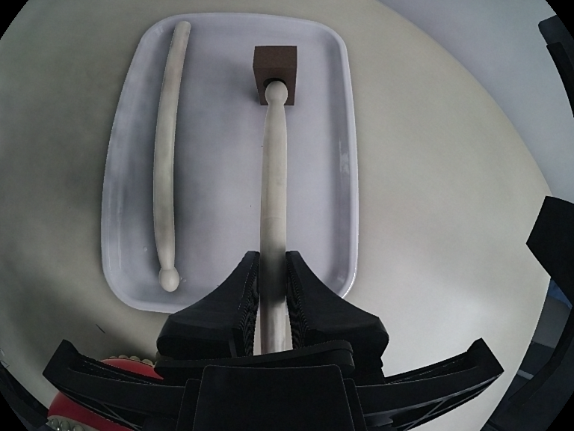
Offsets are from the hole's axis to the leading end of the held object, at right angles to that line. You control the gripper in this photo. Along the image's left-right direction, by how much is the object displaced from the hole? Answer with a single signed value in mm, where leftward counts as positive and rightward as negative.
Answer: -2 mm
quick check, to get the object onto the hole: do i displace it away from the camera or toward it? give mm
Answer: away from the camera, 3 mm
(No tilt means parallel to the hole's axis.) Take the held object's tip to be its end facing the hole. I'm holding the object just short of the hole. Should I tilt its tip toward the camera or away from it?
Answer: Toward the camera.
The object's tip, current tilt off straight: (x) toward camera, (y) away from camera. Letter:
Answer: y
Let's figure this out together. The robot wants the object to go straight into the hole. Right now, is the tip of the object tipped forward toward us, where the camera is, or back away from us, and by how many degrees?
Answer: Back away from us, 4 degrees.
